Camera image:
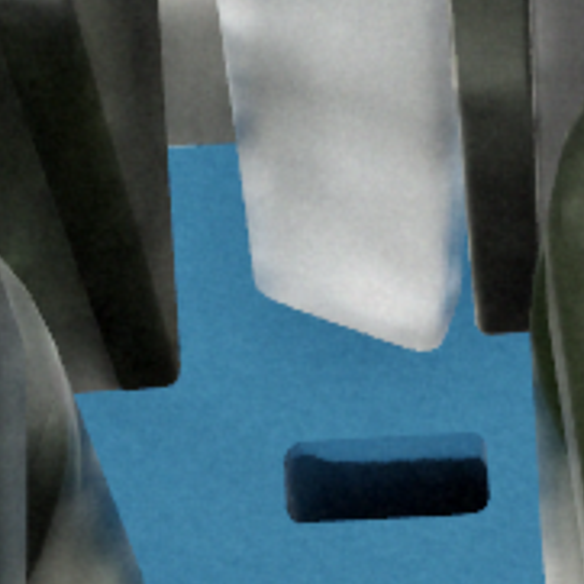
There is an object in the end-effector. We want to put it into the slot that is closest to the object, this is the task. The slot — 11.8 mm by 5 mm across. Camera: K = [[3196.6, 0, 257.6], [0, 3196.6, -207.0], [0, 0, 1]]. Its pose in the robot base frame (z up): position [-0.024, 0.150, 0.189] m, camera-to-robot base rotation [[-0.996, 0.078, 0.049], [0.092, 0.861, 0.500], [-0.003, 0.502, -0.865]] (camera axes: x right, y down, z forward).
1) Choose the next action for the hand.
Turn the object 24 deg anticlockwise, as seen from its tail end. Then slide it straight in.
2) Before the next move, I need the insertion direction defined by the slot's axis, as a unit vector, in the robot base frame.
[0.00, 0.88, -0.47]
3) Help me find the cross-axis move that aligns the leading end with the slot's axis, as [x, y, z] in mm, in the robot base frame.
[-0.1, -0.2, -0.4]
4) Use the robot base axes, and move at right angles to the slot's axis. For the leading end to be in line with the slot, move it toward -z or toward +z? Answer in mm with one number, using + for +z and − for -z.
-0.4
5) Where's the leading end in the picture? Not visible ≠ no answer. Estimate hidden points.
(357, 295)
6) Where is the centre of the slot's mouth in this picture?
(386, 477)
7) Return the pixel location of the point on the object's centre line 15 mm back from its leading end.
(343, 164)
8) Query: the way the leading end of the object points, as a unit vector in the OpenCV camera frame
[0.07, 0.54, 0.84]
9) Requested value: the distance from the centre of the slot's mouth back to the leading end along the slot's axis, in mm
28.1 mm
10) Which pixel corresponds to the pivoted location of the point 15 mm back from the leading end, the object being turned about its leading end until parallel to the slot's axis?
(339, 169)
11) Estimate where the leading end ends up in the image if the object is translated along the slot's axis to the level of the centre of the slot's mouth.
(385, 484)
